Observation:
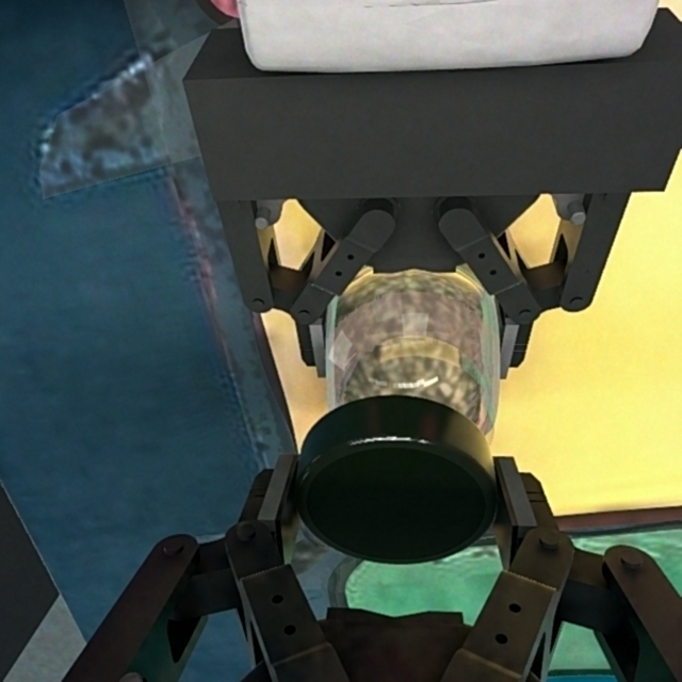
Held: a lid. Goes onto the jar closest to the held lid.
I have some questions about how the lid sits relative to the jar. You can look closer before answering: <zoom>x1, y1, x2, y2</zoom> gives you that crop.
<zoom>240, 310, 530, 600</zoom>
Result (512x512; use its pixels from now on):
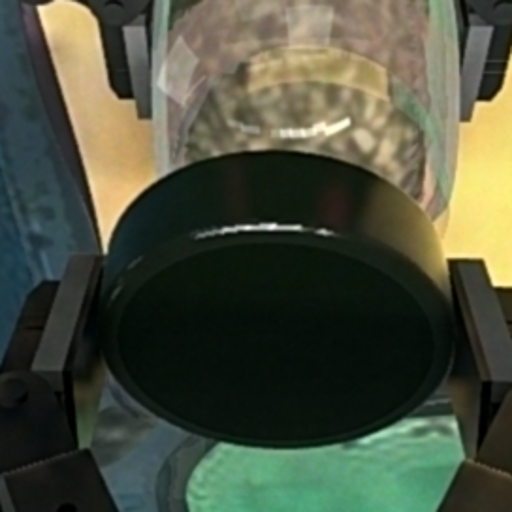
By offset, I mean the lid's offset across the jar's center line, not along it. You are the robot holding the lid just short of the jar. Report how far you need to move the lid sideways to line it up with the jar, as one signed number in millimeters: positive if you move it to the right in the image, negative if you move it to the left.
+6.9 mm
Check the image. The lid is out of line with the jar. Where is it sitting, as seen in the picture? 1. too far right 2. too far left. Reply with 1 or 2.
2
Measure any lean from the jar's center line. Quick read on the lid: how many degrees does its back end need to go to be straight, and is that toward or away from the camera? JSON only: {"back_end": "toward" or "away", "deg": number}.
{"back_end": "toward", "deg": 13}
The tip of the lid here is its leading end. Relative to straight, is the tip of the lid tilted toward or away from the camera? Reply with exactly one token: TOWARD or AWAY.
TOWARD
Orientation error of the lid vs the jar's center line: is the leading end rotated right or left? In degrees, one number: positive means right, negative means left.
0
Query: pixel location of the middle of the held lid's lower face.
(273, 272)
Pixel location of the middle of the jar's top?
(305, 180)
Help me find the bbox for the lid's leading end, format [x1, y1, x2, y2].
[107, 147, 446, 375]
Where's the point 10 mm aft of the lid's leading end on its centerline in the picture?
(273, 313)
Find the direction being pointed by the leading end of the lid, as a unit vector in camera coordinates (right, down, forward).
[0.08, -0.60, 0.80]
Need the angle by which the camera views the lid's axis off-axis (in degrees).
49
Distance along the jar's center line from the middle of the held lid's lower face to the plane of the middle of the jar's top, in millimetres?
33.6 mm
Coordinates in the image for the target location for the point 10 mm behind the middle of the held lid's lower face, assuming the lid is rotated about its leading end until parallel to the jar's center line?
(273, 304)
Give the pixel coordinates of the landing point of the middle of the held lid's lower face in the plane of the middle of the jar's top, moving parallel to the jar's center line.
(274, 181)
